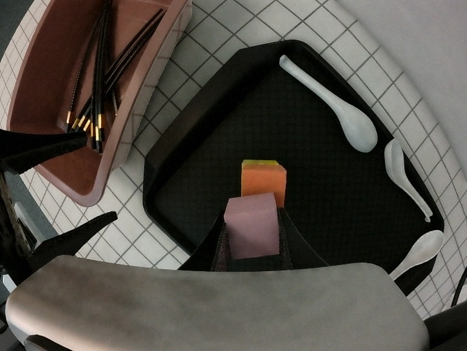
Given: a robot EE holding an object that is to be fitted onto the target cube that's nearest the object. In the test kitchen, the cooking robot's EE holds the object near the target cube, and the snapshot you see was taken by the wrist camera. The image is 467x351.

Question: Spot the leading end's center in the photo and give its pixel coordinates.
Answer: (254, 215)

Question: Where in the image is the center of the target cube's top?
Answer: (263, 191)

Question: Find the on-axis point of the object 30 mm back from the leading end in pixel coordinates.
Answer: (253, 233)

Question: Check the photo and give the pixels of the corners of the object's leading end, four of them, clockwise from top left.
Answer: (228, 198), (273, 191), (278, 231), (236, 236)

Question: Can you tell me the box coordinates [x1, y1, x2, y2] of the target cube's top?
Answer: [241, 169, 286, 213]

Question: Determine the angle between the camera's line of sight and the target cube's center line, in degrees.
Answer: 14°

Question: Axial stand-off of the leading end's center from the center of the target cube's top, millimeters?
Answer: Unclear when looking along the axis: roughly 0 to 17 mm. A look from the side would help.

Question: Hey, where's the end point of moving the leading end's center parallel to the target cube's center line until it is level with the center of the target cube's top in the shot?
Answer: (254, 213)

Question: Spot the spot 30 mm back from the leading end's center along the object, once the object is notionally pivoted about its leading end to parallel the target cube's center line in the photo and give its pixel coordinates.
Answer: (253, 230)

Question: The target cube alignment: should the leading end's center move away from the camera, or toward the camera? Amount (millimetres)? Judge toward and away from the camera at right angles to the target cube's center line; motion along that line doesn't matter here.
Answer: toward, 17.8 mm

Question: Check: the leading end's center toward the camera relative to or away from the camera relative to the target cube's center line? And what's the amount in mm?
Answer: away, 17.8 mm

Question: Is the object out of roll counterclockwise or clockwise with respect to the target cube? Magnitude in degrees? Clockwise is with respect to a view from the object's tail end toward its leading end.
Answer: counterclockwise, 11°

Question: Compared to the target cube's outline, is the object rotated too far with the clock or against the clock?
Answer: against

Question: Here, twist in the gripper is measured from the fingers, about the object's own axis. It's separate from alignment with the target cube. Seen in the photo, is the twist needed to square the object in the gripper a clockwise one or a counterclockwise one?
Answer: It's a clockwise twist.

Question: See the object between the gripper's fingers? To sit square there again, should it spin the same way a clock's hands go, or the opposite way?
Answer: It should spin the same way as a clock's hands, by 6°.

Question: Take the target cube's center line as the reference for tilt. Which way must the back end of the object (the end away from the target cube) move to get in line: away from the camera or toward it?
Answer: Toward it

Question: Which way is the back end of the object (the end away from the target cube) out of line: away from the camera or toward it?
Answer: Away from the camera
